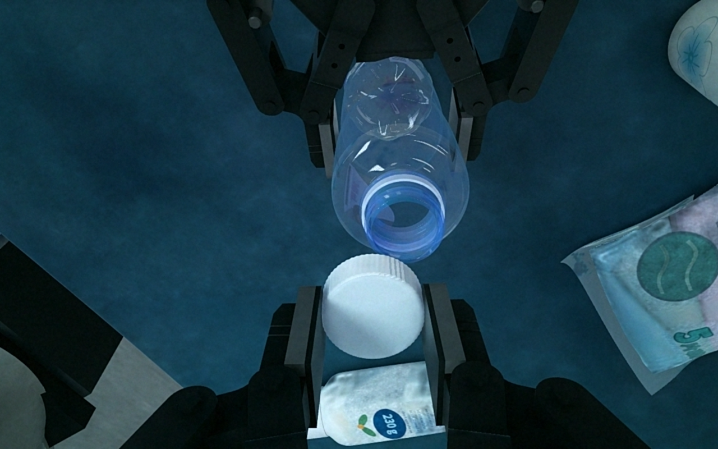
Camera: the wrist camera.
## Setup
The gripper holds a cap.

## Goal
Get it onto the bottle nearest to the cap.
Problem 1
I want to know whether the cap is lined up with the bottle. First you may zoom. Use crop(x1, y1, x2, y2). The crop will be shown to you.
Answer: crop(260, 160, 510, 410)
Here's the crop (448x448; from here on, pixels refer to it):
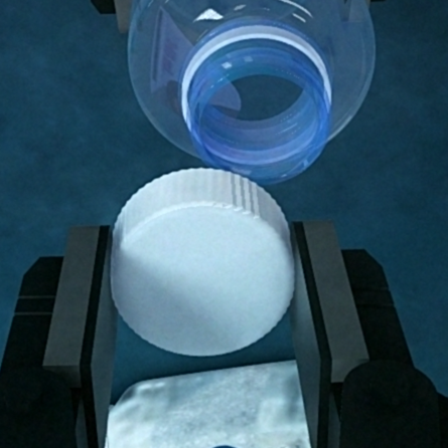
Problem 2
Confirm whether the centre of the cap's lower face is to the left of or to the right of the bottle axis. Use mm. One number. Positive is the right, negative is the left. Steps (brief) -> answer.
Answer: Leading end at (201, 245), bottle at (259, 128)
Gap along the axis ≈ 29.8 mm
Pushed straight on, it lands at (199, 157)
Its miss has a component of 62.4 px to the left
Scale that way ≈ 4.98 px/mm
Offset = 62.4 / 4.98 = 12.5 mm
Final answer: -12.5
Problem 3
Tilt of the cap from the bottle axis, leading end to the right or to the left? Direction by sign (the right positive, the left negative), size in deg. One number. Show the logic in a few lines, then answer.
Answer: Leading end at (201, 245)
10 mm back along its center line: (202, 278)
If it were straight, that would be at (201, 281)
The difference has a component of 1.1 px to the right
At about 5.95 px/mm, that's 1.1 / 5.95 = 0.2 mm
Its back end leans asin(0.2 / 10) = 1° that way, so its leading end points to the left
Final answer: -1
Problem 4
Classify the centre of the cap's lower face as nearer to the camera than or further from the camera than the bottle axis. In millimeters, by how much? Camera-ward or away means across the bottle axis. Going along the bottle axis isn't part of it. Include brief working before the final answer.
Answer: Leading end at (201, 245), bottle at (259, 128)
Gap along the axis ≈ 29.8 mm
Pushed straight on, it lands at (199, 157)
Its miss has a component of 24.2 px further from the camera
Scale that way ≈ 4.25 px/mm
Offset = 24.2 / 4.25 = 5.7 mm
Final answer: further, 5.7 mm
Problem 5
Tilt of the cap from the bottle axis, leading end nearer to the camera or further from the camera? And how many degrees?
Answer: further, 4°
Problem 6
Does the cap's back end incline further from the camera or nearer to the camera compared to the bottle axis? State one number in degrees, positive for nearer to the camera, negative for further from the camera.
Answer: 4
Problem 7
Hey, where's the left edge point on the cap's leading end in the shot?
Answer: (112, 252)
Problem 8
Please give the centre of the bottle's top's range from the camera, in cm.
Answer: 19.9 cm
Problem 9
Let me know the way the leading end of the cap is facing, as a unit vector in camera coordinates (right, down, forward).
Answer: [0.00, -0.43, 0.90]
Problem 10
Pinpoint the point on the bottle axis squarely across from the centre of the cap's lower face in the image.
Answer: (270, 214)
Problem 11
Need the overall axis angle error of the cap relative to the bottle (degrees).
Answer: 4°
